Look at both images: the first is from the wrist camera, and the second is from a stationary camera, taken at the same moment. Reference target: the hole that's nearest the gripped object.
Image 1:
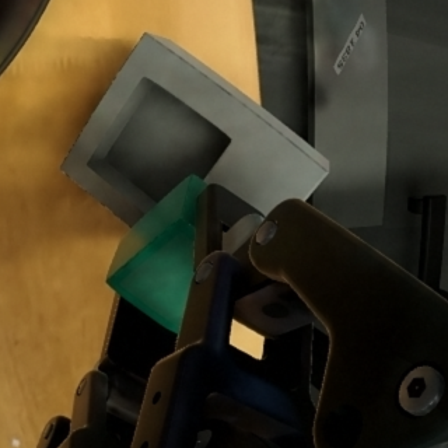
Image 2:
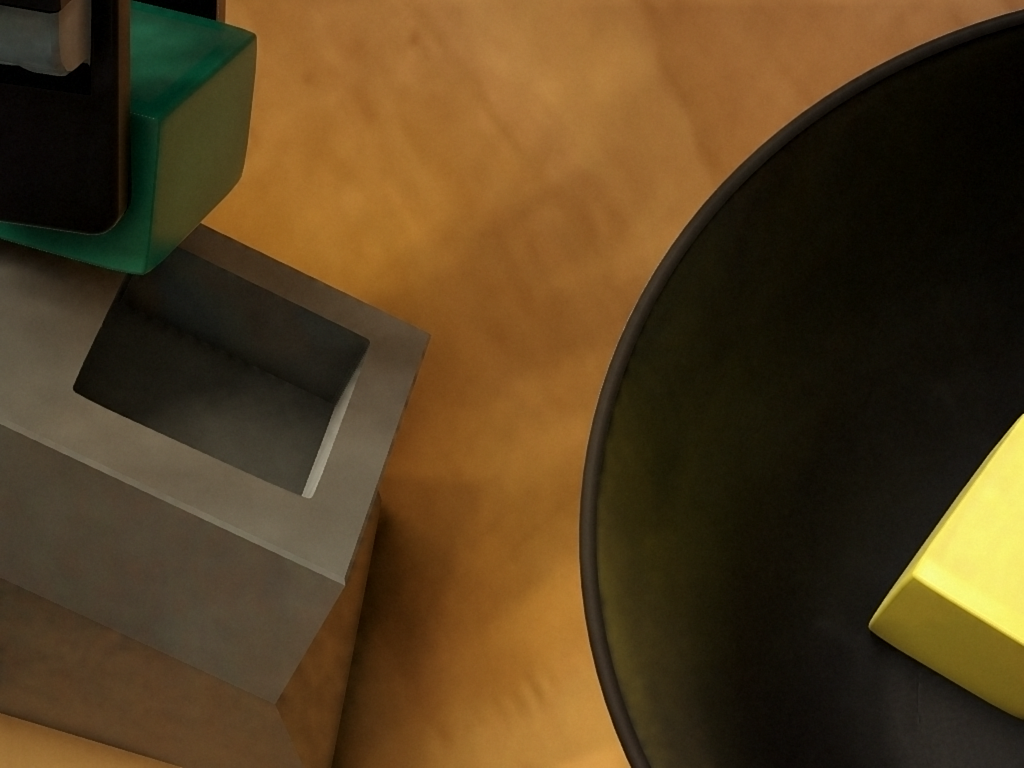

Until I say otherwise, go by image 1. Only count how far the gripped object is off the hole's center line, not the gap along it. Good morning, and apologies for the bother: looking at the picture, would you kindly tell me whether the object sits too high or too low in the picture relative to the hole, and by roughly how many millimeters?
Too low, by 26.1 mm
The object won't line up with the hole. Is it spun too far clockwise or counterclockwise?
It's spun 11° too far clockwise.
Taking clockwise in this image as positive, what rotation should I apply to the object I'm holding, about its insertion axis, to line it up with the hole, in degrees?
-11°
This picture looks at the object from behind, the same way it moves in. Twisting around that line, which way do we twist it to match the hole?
Counterclockwise.
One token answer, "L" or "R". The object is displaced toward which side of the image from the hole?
R
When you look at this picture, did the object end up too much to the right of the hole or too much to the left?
right
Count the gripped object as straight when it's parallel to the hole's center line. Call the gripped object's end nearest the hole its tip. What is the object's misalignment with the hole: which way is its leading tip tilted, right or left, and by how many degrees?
Left, 11 degrees
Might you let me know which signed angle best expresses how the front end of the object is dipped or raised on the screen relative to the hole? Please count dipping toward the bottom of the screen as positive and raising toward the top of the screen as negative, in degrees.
-16°
